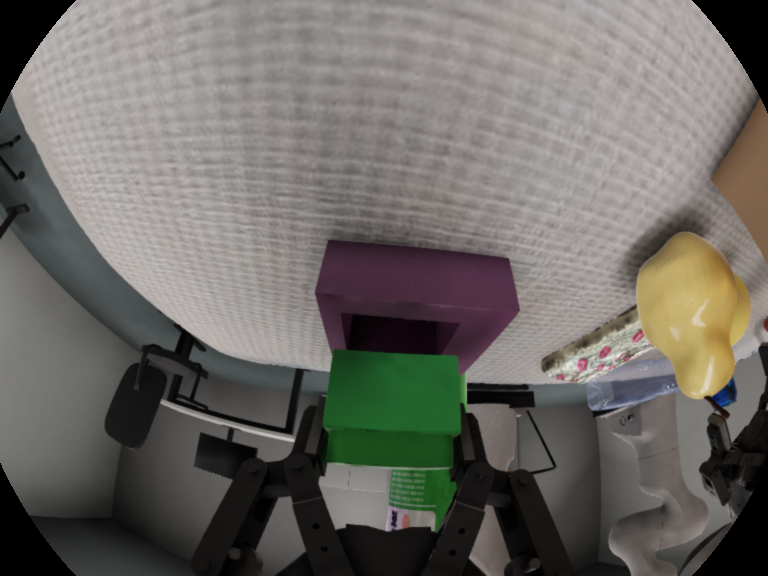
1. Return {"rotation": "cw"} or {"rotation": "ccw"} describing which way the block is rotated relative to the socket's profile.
{"rotation": "ccw"}

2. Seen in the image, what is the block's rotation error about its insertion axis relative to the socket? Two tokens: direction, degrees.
anticlockwise 2

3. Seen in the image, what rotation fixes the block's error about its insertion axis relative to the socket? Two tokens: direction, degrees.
clockwise 2

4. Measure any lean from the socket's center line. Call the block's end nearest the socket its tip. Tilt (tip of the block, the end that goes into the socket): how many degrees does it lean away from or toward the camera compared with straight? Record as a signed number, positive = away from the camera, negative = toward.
3°

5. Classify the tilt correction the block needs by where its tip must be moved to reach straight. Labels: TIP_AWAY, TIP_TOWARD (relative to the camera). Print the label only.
TIP_TOWARD

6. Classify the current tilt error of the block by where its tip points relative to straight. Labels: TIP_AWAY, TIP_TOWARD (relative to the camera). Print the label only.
TIP_AWAY
